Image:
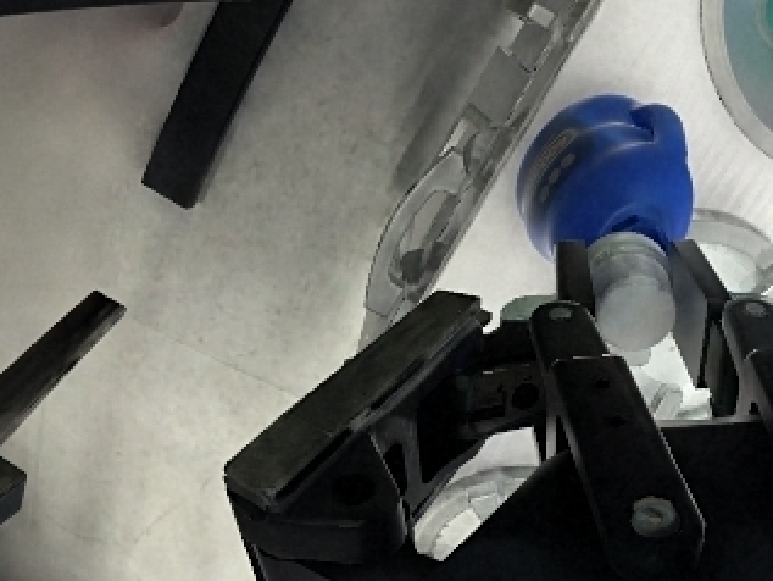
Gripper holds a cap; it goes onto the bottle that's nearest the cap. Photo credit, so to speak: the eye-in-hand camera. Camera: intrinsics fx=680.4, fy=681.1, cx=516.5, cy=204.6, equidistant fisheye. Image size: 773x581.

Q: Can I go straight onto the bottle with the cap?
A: No. Tilt the cap's tail end 5° right, pivoting on its leading end. Move the cap 13.9 mm right and 6.1 mm down in the image. Then push it straight on.

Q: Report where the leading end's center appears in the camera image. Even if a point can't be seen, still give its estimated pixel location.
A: (622, 274)

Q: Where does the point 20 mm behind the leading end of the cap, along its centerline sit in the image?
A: (635, 310)

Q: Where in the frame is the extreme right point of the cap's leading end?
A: (668, 274)

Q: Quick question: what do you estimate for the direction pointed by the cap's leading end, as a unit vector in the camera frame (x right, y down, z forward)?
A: [-0.01, -0.32, 0.95]

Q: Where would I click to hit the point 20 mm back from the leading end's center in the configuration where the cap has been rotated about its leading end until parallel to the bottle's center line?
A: (642, 308)

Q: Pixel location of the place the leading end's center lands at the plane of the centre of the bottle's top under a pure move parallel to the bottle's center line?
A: (597, 234)

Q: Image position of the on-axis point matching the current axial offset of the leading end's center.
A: (671, 293)
